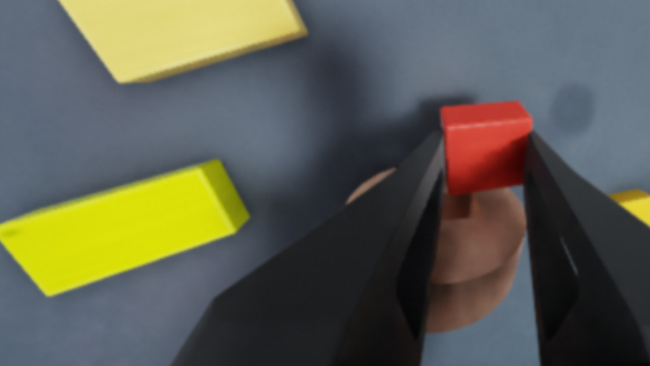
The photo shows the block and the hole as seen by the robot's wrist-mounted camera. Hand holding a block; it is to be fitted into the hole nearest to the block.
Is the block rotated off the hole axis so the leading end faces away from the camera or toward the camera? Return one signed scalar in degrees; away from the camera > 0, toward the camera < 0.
7
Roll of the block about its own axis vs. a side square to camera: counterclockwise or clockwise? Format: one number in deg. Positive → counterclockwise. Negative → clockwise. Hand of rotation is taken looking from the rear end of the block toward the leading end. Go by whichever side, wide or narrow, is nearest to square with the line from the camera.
15
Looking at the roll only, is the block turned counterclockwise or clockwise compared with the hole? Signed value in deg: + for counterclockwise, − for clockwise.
-2
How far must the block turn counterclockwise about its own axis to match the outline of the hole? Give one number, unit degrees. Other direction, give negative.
2
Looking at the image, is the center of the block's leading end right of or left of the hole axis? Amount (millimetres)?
Right, 16.4 mm
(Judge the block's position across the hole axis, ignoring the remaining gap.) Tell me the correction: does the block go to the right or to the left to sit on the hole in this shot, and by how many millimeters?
To the left, 16.4 millimeters
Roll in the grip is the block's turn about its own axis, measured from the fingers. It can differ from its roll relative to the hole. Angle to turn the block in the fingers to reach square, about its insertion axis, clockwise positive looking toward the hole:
+14°
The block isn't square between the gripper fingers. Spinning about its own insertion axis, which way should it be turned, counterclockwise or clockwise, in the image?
clockwise
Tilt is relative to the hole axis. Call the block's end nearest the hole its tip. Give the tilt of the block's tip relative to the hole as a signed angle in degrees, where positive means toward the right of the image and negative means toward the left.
+6°
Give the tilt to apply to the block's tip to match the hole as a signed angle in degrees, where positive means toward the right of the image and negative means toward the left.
-6°
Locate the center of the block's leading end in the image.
(483, 178)
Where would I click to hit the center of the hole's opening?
(439, 206)
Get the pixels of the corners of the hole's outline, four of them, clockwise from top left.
(397, 195), (472, 190), (483, 216), (398, 224)
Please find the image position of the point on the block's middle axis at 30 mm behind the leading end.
(485, 112)
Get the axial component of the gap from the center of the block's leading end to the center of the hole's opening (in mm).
14.1 mm
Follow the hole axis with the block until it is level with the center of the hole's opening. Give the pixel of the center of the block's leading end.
(479, 207)
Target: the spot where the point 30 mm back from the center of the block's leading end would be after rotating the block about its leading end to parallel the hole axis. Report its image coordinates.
(494, 108)
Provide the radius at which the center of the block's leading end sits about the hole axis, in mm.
16.5 mm
